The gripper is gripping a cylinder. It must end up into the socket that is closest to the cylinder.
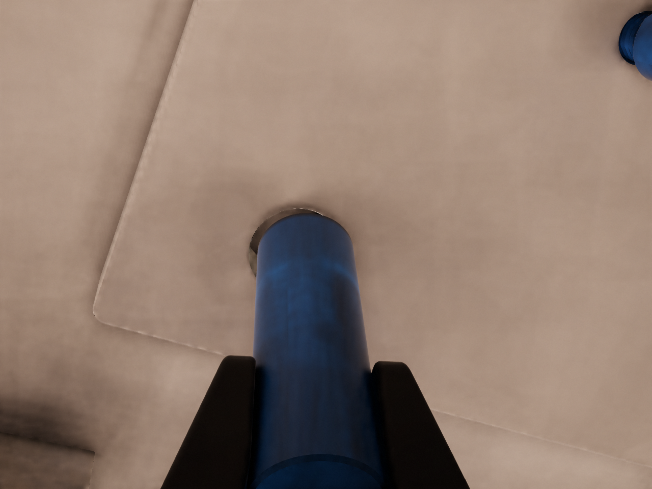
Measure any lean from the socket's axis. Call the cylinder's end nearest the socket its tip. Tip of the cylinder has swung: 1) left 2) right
2
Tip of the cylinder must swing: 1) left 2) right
1
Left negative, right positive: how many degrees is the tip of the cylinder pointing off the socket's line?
9.7°
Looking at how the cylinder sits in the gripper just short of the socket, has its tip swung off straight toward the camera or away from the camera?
Its tip has swung 8.9° toward the camera.
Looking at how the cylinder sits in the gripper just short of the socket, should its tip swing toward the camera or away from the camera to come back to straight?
Its tip should swing 8.9° away from the camera.
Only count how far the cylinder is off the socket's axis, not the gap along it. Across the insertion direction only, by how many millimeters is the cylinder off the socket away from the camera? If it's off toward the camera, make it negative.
-5.1 mm
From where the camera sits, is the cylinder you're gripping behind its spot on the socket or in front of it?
In front
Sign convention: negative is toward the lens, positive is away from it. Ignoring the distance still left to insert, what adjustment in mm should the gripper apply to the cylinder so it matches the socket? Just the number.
5.1
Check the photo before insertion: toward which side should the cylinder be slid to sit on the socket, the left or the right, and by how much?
The left, 1.7 mm
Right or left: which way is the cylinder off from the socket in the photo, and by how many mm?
Right, 1.7 mm
